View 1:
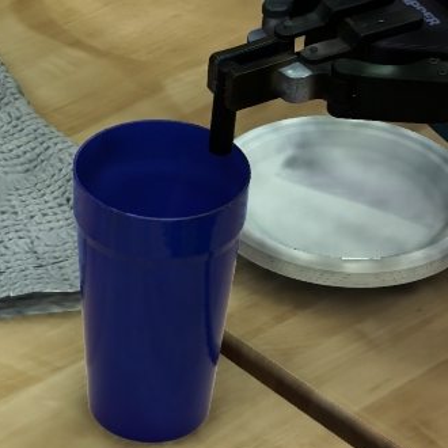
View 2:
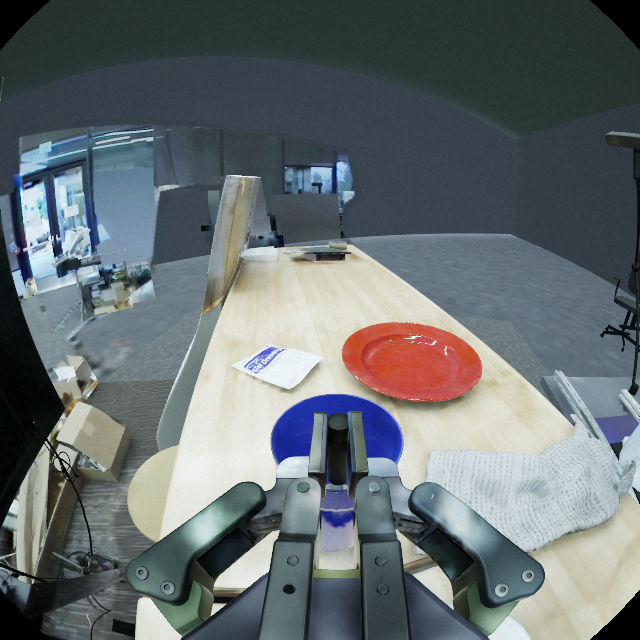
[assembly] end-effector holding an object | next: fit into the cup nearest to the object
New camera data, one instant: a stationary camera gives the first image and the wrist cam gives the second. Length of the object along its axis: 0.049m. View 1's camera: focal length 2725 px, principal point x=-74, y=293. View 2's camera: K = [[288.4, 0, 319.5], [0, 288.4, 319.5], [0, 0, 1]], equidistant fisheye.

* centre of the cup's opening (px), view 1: x=161, y=168
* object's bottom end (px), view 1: x=220, y=149
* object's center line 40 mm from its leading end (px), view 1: x=227, y=80
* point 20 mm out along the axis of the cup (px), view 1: x=163, y=134
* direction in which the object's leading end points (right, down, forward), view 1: [-0.02, 0.79, 0.61]
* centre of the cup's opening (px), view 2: x=337, y=435
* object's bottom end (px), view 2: x=338, y=476
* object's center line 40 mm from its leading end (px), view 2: x=339, y=432
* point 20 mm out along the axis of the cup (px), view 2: x=338, y=413
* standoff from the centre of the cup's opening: 1 mm
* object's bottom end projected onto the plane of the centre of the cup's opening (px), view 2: x=338, y=477
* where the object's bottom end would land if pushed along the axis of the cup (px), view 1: x=220, y=150

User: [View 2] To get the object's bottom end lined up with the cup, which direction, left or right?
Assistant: left

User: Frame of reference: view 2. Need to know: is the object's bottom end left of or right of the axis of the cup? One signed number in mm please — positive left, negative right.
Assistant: -2

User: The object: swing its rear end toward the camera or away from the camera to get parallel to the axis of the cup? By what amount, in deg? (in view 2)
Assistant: away, 1.4°

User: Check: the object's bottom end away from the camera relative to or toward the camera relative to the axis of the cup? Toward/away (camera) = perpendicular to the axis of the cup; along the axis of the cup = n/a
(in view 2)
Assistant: toward

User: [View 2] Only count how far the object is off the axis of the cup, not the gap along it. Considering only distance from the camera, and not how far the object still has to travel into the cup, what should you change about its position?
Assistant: Move it farther from the camera

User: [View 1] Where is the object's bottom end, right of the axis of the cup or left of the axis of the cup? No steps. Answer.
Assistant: right

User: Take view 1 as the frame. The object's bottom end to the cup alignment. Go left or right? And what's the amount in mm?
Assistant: left, 28 mm
